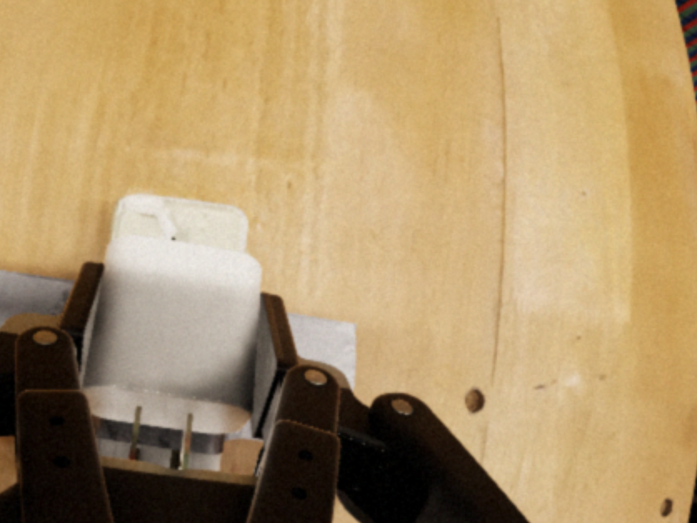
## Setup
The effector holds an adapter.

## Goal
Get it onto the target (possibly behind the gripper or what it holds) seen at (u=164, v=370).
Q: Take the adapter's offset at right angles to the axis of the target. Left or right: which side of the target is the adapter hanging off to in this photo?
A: right
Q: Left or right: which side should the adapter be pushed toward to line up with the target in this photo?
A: left
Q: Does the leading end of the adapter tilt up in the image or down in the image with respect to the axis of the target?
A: Down
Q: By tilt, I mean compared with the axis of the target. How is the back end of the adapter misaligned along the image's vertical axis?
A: Tilted up
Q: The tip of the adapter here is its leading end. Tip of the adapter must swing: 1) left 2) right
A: 2
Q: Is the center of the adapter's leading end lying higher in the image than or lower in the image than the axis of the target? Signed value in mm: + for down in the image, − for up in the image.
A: -3.8
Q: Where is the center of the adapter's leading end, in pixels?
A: [167, 356]
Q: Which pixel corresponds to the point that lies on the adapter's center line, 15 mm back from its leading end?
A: [173, 335]
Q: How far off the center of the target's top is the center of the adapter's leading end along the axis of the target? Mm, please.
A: Can't tell exactly from nearly end-on: about 8 to 27 mm. A look from the side would settle it.
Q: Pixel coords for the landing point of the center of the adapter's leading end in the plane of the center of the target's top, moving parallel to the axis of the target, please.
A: [167, 357]
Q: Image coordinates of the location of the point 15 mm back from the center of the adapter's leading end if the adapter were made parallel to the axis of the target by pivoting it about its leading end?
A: [167, 354]
